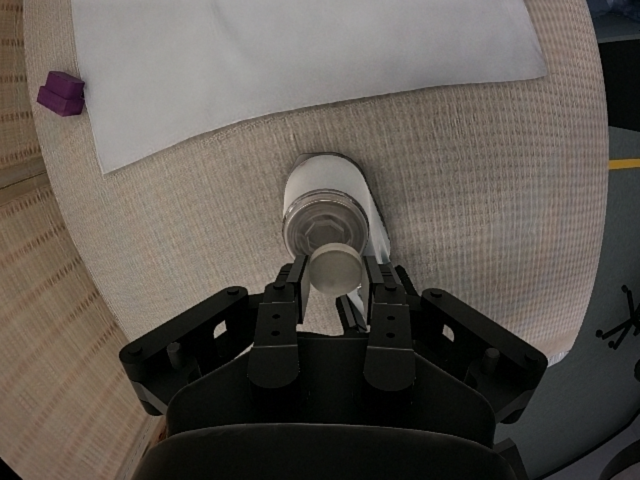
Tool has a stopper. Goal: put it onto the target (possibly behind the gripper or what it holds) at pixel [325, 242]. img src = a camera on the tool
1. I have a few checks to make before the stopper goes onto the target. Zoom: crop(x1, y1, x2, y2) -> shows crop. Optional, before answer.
crop(260, 210, 380, 330)
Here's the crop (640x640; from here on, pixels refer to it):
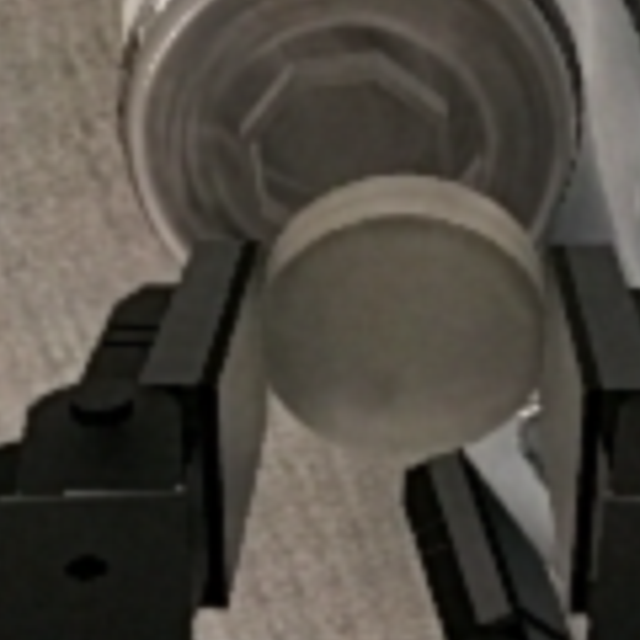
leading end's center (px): (403, 301)
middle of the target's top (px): (347, 170)
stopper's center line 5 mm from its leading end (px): (403, 327)
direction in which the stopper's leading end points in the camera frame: [0.05, -0.45, 0.89]
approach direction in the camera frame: [0.04, -0.40, 0.92]
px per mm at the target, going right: 9.1
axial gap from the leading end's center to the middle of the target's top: 11.6 mm
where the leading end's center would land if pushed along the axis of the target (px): (402, 251)
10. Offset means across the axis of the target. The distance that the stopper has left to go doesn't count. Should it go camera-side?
Yes.
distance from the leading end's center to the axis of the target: 11.7 mm
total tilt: 3°
